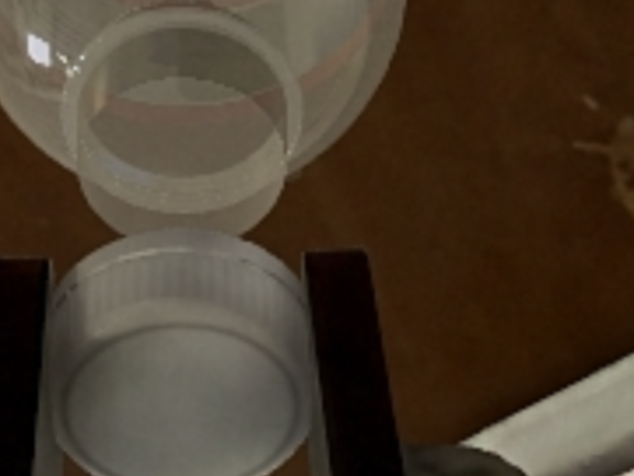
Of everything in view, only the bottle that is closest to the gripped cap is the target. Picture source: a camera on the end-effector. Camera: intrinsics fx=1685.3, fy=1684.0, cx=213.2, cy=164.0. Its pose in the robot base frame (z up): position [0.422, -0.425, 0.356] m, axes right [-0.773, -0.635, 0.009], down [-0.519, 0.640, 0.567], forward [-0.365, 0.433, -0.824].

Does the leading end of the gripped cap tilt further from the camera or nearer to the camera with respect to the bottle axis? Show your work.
If it were straight, the gripped cap would be seen about 40° from end-on
It's seen about 43° from end-on
Its rear end leans 43 - 40 = 3° further from the camera, so its leading end points nearer to the camera
Answer: nearer
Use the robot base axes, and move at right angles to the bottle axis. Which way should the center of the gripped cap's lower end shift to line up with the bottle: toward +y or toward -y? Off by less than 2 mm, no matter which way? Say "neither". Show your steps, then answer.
Move to the right ≈ 0.0 mm, along [-0.79, -0.62, 0.00]
Move further from the camera ≈ -4.0 mm, along [-0.62, 0.79, 0.00]
y: 0.0 × -0.62 + -4.0 × 0.79 = -3.2 mm
Answer: -y
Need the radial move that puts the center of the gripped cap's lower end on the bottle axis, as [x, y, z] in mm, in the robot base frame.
[2.5, -3.2, 0.0]
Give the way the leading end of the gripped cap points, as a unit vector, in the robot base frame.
[0.04, -0.03, -1.00]
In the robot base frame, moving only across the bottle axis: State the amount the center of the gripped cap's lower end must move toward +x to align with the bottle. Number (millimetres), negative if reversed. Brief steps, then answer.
Move to the right ≈ 0.0 mm, along [-0.79, -0.62, 0.00]
Move further from the camera ≈ -4.0 mm, along [-0.62, 0.79, 0.00]
x: 0.0 × -0.79 + -4.0 × -0.62 = 2.5 mm
Answer: +2.5
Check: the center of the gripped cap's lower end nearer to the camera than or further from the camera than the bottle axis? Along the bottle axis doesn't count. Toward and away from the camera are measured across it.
further
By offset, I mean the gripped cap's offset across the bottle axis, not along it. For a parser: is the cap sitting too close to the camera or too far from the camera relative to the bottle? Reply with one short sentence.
It is too far from the camera.
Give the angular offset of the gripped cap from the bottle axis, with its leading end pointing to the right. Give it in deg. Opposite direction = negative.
-1
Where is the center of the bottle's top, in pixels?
(181, 166)
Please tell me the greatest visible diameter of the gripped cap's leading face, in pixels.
271 px
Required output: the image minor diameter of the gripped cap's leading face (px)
199 px
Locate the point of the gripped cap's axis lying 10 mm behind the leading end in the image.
(180, 398)
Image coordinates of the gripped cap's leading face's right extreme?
(315, 331)
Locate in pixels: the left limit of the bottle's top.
(75, 165)
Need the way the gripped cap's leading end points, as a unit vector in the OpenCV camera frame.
[-0.02, -0.60, 0.80]
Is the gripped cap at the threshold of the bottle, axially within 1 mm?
no
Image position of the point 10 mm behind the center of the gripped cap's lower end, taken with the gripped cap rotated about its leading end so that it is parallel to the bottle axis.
(179, 395)
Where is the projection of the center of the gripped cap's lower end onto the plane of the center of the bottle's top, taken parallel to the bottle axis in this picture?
(181, 194)
